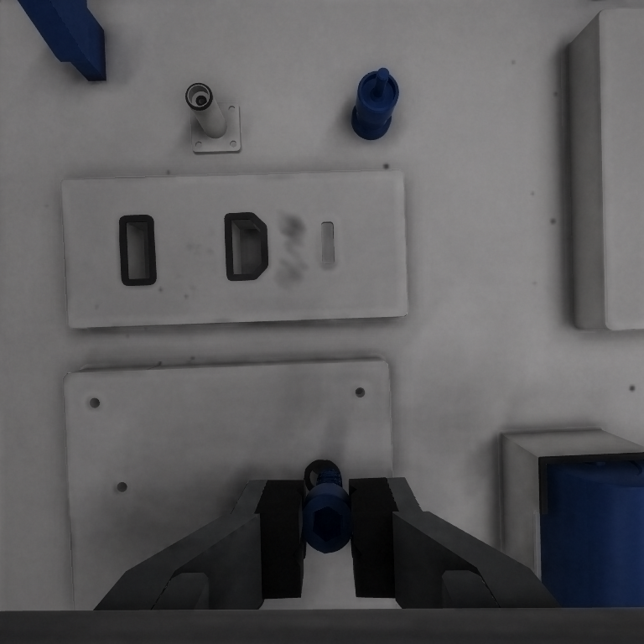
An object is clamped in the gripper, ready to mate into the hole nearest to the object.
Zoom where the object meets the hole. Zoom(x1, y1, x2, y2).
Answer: zoom(240, 440, 390, 590)
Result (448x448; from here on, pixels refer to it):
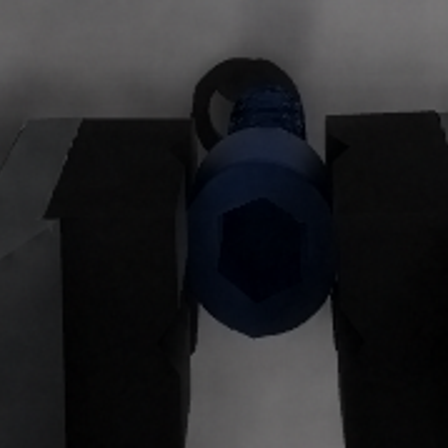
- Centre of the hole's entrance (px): (247, 111)
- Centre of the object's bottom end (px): (267, 121)
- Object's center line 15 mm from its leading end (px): (264, 176)
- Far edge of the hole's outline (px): (249, 149)
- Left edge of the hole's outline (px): (208, 114)
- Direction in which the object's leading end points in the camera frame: [0.04, 0.17, 0.98]
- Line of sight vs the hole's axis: 28°
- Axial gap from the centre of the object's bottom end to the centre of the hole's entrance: 5 mm
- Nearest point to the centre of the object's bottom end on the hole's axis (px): (247, 137)
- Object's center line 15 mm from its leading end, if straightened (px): (273, 208)
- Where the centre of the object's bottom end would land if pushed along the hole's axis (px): (265, 96)

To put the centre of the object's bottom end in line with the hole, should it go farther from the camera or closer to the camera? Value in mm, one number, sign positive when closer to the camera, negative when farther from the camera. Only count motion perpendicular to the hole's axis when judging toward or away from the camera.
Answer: -2

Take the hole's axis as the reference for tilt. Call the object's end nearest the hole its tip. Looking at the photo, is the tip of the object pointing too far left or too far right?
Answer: It's pointing too far right.

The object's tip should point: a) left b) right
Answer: a

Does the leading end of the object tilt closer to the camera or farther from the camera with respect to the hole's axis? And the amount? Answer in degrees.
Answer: 11° farther

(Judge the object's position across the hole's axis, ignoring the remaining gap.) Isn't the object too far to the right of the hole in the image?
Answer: Yes

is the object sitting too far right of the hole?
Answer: yes
